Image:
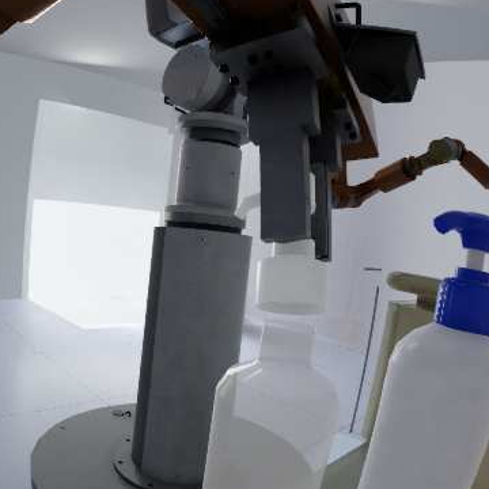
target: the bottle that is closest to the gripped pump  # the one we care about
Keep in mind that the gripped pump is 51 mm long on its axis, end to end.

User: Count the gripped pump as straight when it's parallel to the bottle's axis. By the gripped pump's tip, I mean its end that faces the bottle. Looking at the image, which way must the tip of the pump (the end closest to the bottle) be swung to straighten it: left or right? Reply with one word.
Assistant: left
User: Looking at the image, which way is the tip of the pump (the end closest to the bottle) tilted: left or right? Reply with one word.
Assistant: right
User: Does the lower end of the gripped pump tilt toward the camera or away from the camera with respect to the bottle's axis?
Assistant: Toward
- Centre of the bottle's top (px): [284, 362]
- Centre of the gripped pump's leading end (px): [291, 309]
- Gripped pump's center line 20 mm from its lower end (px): [292, 254]
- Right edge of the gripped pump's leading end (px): [327, 311]
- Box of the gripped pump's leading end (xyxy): [255, 301, 327, 316]
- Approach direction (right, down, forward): [-0.10, 0.97, 0.22]
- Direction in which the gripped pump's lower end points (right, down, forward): [-0.06, 0.99, -0.13]
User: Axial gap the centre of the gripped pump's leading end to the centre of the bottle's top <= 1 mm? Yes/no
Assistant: No
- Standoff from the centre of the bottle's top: 18.6 mm
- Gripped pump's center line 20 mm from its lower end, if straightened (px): [299, 251]
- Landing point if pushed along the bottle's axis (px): [283, 362]
